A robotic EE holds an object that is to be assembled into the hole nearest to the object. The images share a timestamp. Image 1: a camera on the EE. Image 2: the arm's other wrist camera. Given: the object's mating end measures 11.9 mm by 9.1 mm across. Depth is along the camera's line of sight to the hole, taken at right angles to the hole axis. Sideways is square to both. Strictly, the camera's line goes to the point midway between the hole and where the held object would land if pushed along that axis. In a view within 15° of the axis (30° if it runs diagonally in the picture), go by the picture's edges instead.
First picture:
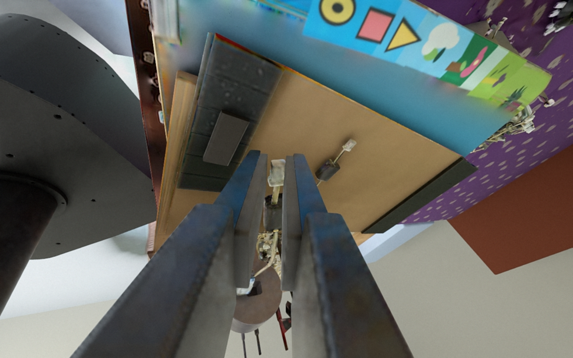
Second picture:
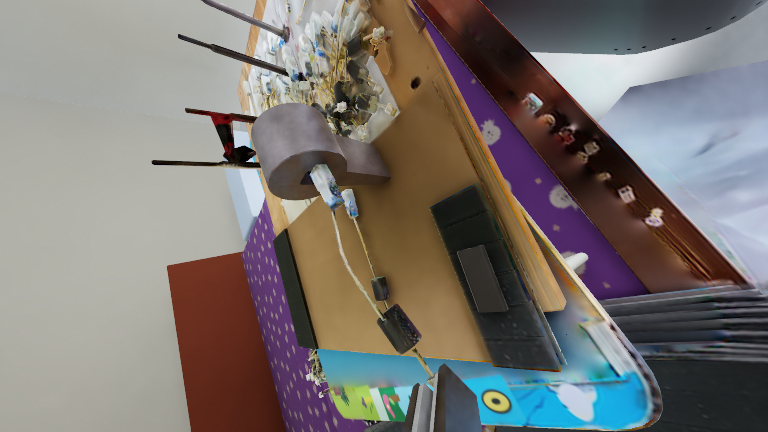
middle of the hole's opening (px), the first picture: (253, 288)
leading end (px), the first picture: (242, 289)
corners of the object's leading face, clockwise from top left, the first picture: (235, 285), (248, 283), (250, 293), (236, 296)
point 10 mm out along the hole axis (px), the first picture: (256, 284)
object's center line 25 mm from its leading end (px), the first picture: (247, 276)
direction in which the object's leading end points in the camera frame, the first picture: [-0.27, 0.74, 0.61]
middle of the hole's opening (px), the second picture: (310, 178)
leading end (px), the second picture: (317, 169)
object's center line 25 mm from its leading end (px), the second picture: (335, 200)
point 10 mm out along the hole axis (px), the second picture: (315, 190)
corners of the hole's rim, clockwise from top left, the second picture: (306, 171), (322, 172), (314, 184), (298, 184)
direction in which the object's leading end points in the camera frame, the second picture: [-0.51, -0.82, 0.26]
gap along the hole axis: 1 mm
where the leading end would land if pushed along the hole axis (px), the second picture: (317, 168)
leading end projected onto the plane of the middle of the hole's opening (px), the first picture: (242, 289)

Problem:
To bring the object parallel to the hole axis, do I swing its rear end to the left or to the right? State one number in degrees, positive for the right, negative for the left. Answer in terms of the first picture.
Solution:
5

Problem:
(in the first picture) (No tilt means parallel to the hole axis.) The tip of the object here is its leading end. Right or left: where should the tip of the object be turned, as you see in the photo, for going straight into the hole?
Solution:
left

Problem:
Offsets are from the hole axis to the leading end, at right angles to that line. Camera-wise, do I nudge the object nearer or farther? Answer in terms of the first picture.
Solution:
farther

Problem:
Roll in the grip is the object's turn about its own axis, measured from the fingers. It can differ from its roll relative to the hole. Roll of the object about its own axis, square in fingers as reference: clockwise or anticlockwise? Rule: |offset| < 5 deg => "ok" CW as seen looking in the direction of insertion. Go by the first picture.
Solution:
anticlockwise

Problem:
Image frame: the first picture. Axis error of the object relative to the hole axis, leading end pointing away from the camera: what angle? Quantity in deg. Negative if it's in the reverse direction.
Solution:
-3

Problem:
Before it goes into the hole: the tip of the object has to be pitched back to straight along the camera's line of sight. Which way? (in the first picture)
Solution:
Away from the lens

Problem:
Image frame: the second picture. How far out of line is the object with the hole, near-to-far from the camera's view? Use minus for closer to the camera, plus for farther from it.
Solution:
-8 mm

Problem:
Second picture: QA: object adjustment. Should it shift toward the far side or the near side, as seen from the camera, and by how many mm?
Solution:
Far side, 8 mm

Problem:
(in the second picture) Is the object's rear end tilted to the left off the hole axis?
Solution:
no

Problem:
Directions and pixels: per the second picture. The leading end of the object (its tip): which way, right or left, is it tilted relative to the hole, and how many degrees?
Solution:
Left, 5°
